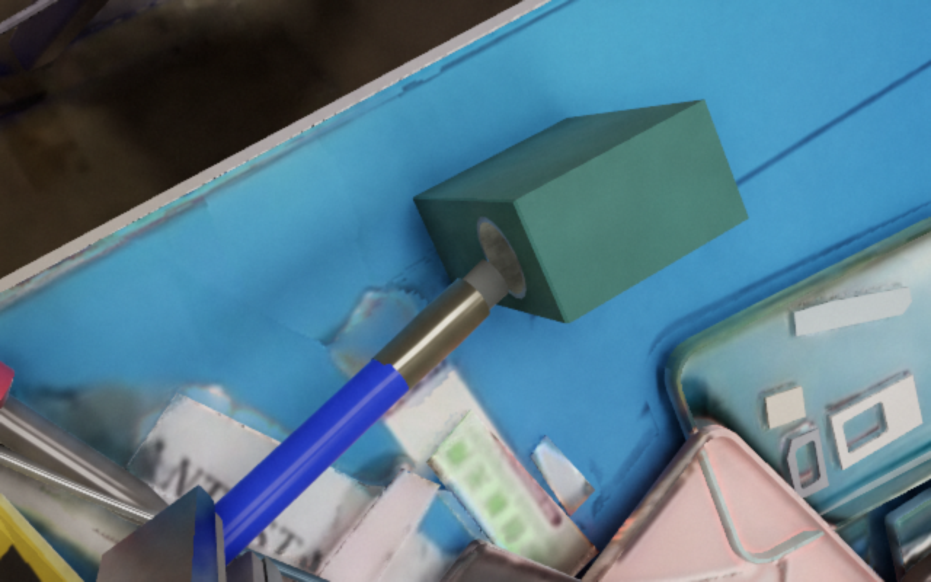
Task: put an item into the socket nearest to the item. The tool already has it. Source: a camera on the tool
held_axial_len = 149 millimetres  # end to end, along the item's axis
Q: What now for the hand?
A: Swing the item's back end 13° toward the top of the picture and 4° to the far side, pivoting on its leading end. Move the item 2 mm toward the top of the picture. Then slide it straight in.
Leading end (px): [494, 276]
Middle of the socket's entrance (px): [500, 258]
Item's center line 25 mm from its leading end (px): [400, 365]
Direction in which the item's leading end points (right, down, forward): [0.69, -0.64, 0.33]
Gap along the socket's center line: 3 mm
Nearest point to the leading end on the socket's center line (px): [487, 265]
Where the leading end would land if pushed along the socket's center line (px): [508, 269]
